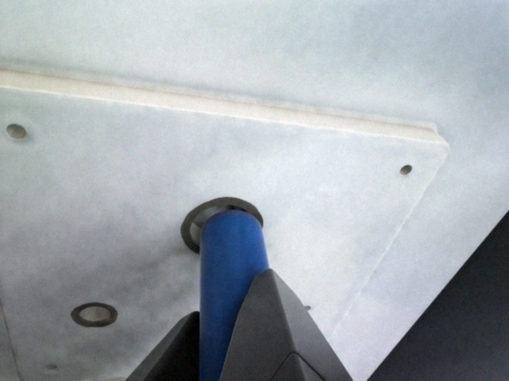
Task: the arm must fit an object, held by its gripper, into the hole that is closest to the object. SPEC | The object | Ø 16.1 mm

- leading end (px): (231, 233)
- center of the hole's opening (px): (222, 229)
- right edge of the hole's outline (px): (254, 222)
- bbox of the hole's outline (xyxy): [189, 204, 254, 251]
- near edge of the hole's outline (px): (217, 205)
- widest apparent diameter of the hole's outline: 65 px
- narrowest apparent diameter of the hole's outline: 45 px
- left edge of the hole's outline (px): (190, 235)
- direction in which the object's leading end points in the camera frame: [-0.11, -0.57, 0.81]
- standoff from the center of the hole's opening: 2.6 mm
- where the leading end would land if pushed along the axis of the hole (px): (229, 226)
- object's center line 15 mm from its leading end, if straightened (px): (240, 279)
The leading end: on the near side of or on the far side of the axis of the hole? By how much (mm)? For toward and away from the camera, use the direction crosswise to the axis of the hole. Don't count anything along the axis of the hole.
0.6 mm to the near side
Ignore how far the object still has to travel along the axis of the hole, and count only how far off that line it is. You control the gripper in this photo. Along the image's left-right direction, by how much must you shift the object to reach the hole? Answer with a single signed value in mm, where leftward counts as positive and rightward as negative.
+2.0 mm
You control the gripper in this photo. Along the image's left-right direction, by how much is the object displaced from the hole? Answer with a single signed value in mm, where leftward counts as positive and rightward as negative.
-2.0 mm
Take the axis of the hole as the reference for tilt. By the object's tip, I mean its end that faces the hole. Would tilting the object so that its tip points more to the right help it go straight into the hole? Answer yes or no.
no
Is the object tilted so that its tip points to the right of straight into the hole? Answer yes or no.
yes
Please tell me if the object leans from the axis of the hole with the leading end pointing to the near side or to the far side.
far side
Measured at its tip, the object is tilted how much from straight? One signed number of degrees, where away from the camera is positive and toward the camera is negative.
+5°
